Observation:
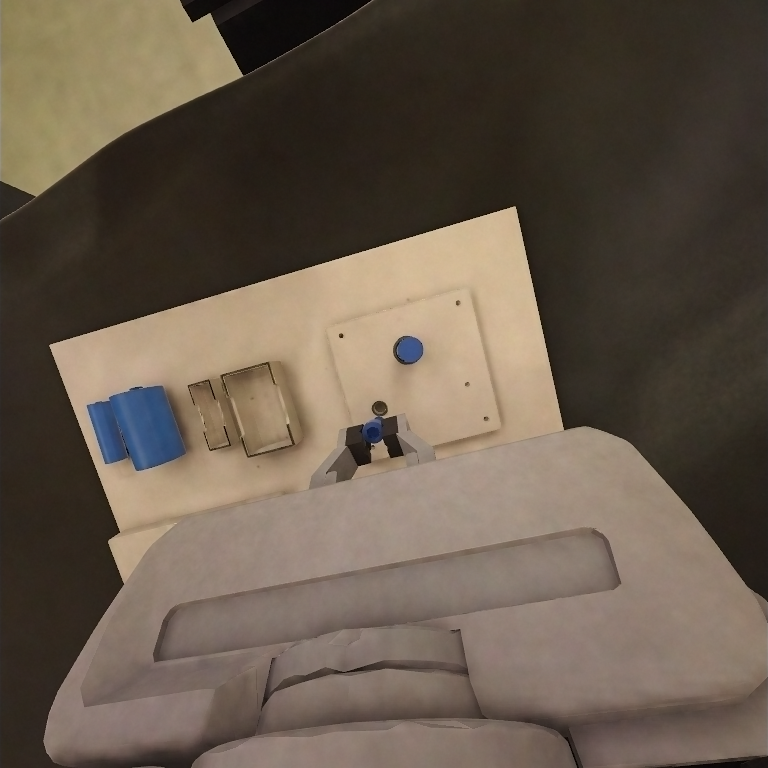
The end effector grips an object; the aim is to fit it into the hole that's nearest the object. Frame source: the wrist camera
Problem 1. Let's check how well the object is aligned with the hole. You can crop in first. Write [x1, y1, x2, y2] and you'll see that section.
[310, 370, 410, 470]
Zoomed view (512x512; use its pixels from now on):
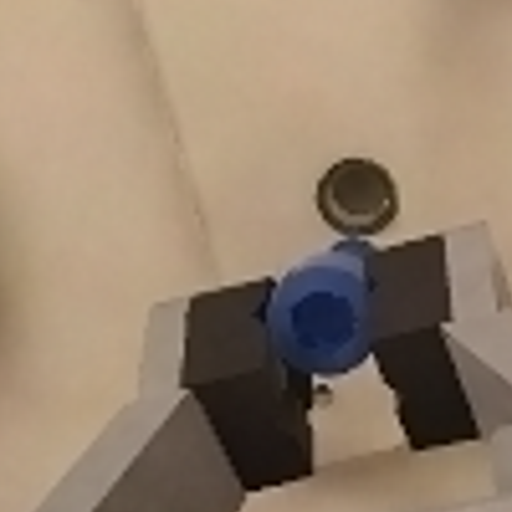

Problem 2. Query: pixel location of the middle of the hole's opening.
(357, 197)

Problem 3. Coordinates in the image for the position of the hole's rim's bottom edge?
(357, 227)

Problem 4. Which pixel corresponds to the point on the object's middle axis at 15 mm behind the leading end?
(338, 294)

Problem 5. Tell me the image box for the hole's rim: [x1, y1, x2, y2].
[328, 168, 387, 226]

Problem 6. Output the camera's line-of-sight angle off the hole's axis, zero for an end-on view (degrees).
11

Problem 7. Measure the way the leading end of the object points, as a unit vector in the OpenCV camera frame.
[0.11, -0.08, 0.99]

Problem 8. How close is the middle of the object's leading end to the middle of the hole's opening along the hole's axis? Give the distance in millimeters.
Can't tell exactly from nearly end-on: about 20 to 43 mm. A side view would help.

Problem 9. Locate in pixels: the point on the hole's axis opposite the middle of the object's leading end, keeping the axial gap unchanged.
(345, 244)

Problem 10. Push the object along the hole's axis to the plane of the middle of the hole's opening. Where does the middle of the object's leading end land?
(365, 217)

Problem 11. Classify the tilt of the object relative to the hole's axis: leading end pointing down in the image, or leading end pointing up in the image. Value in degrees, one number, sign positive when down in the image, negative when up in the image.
+1

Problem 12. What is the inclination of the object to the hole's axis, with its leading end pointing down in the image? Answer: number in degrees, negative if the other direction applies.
+1

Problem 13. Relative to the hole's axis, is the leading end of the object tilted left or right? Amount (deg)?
4° right

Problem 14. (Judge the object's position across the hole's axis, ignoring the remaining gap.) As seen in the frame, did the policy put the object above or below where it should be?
Below
